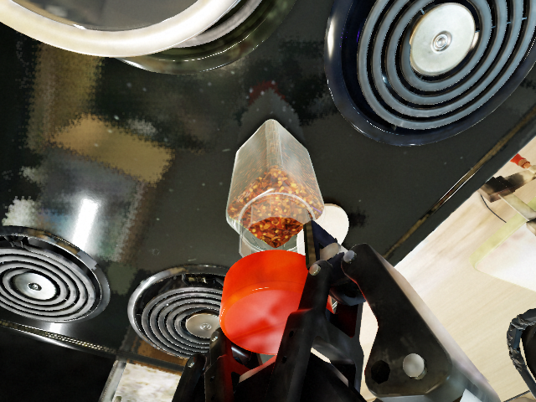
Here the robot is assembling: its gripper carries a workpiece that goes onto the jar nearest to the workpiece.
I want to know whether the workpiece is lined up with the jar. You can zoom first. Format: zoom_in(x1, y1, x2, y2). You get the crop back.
zoom_in(180, 150, 370, 340)
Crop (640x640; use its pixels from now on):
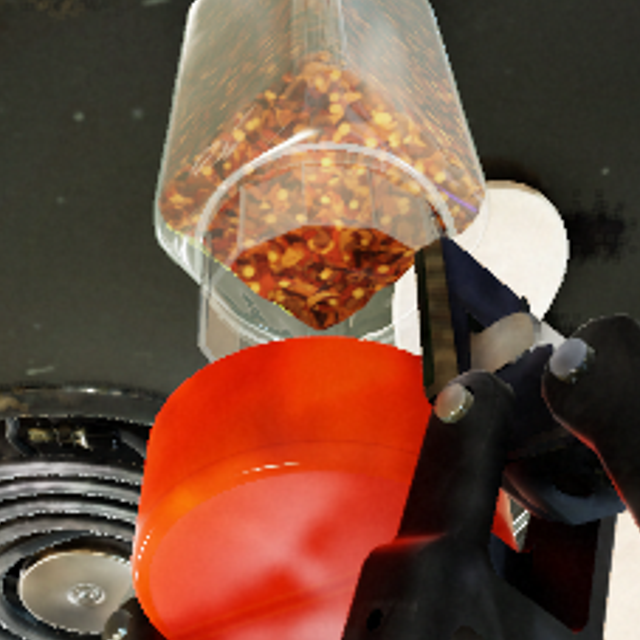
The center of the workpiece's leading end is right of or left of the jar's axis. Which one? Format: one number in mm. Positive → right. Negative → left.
-3
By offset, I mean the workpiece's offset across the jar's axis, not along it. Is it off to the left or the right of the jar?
left
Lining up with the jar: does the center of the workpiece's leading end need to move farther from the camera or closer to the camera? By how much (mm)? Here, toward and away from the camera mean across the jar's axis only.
0 mm
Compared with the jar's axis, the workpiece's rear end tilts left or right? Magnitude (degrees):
1° left
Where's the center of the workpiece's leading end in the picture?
(322, 465)
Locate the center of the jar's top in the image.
(329, 325)
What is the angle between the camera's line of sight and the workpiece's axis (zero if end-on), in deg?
50
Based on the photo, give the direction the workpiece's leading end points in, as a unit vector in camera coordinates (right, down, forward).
[0.01, -0.56, 0.83]
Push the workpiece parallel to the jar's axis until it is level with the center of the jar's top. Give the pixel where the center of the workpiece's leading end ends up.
(316, 326)
